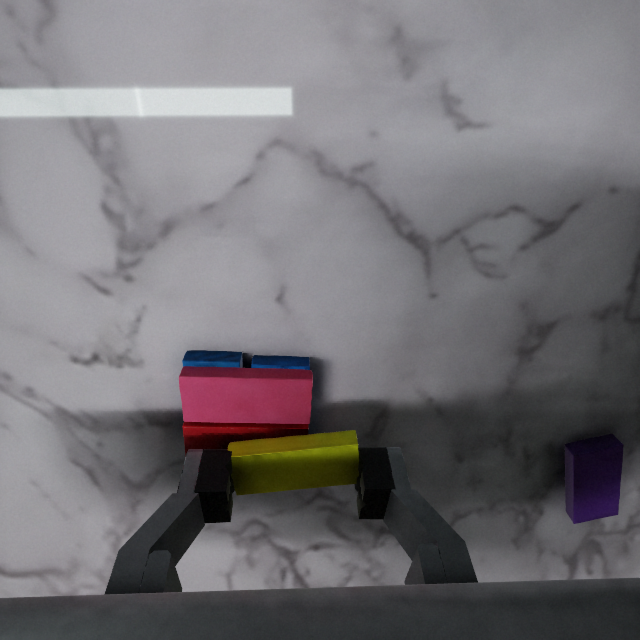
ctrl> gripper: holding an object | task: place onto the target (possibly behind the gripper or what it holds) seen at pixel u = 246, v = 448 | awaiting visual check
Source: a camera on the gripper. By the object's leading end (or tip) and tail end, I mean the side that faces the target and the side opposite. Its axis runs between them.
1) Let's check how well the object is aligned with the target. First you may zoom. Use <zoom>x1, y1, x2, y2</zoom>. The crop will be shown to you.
<zoom>110, 260, 470, 620</zoom>
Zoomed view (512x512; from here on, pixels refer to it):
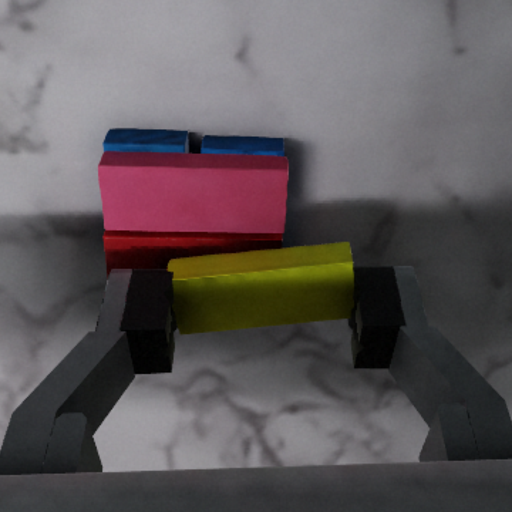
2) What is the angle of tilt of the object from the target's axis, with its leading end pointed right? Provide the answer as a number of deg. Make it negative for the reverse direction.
-1
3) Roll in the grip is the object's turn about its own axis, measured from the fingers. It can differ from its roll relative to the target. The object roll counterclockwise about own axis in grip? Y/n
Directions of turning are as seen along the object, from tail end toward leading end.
yes
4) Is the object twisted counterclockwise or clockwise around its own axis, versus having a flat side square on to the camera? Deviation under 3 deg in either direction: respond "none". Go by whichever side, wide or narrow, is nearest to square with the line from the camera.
counterclockwise
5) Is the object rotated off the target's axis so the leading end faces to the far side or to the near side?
near side
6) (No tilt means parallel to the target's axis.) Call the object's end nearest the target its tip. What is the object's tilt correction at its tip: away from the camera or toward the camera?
The tip needs 4° away from the camera.
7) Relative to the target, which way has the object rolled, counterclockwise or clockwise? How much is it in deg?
8 deg counterclockwise
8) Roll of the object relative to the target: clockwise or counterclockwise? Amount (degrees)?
8 deg counterclockwise
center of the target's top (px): x=194, y=268
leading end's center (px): x=263, y=277
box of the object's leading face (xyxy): [167, 240, 352, 311]
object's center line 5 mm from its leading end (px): x=263, y=294
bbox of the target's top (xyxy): [101, 236, 283, 298]
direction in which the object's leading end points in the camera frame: [-0.06, -0.52, 0.85]
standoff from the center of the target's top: 3.3 mm
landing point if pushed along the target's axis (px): x=263, y=267
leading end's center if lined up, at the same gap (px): x=192, y=278
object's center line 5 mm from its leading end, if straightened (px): x=263, y=293
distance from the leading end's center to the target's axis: 17.2 mm
